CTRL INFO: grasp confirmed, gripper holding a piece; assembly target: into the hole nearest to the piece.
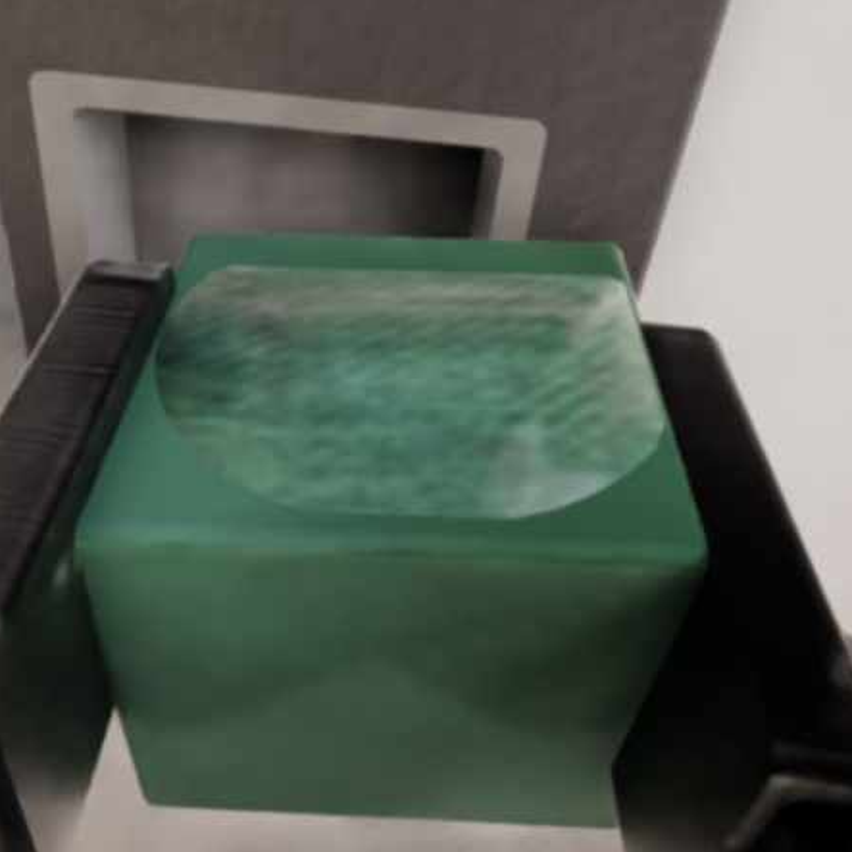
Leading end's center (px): (400, 376)
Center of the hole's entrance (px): (284, 288)
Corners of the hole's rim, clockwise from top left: (70, 105), (505, 149), (454, 433), (105, 400)
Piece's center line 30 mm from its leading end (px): (386, 633)
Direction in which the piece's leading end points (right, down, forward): [0.05, -0.62, 0.78]
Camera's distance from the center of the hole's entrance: 10.3 cm
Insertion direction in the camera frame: [0.04, -0.61, 0.79]
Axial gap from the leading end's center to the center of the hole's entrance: 15.6 mm
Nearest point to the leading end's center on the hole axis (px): (264, 372)
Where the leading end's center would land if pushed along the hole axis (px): (403, 291)
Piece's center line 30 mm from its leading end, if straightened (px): (391, 630)

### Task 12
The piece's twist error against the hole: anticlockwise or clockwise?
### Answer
The twist error is anticlockwise.

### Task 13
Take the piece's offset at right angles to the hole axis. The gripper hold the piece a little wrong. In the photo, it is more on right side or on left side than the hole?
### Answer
Right side

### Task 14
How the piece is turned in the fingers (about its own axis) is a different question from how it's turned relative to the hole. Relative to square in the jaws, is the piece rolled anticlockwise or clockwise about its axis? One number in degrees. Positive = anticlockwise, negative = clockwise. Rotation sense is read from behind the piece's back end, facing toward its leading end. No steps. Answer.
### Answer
5.4

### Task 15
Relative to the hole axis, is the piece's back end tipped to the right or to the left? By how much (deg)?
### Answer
Left, 0.6°

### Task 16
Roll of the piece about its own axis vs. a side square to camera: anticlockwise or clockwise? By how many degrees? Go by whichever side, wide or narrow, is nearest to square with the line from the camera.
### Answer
Anticlockwise, 1.8°
